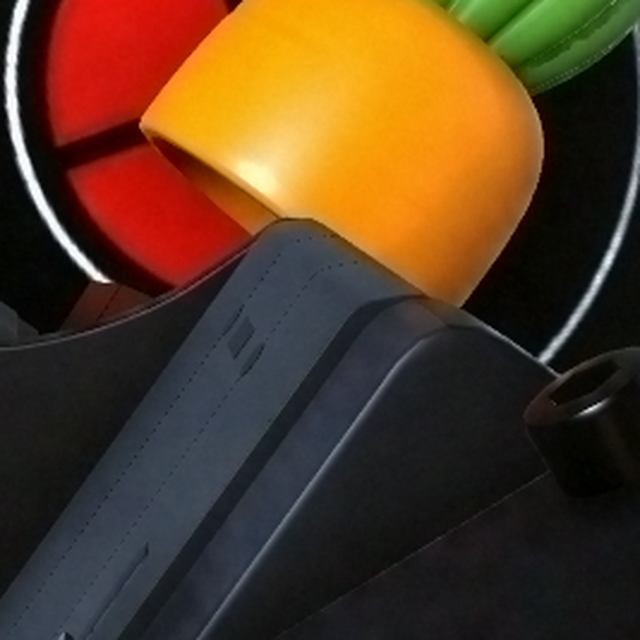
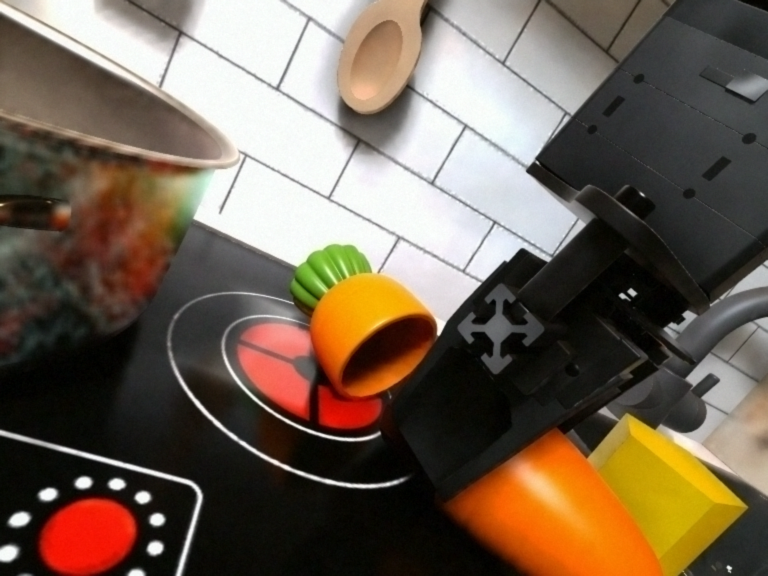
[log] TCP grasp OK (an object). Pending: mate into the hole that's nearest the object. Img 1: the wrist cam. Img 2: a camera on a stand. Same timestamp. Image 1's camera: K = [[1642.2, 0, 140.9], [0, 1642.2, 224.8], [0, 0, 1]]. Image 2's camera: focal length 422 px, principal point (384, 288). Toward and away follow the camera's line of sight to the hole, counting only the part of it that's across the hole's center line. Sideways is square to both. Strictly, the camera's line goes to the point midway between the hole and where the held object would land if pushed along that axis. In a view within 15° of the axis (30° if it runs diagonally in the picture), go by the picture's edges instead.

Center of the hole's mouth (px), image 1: (278, 237)
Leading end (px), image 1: (221, 365)
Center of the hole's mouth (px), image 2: (389, 358)
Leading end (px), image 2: (419, 396)
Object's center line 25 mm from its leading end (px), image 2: (486, 456)
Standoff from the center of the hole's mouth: 13.9 mm
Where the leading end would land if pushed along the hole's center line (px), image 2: (394, 363)
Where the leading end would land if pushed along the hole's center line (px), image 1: (304, 260)

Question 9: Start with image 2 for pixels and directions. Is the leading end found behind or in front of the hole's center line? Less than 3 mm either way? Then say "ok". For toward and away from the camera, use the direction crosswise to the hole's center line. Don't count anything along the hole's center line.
Behind

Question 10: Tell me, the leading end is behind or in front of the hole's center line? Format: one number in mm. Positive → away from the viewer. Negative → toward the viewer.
4.3

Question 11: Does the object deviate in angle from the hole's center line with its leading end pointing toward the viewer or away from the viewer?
Away

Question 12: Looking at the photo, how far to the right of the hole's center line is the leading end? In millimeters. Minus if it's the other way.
0.2
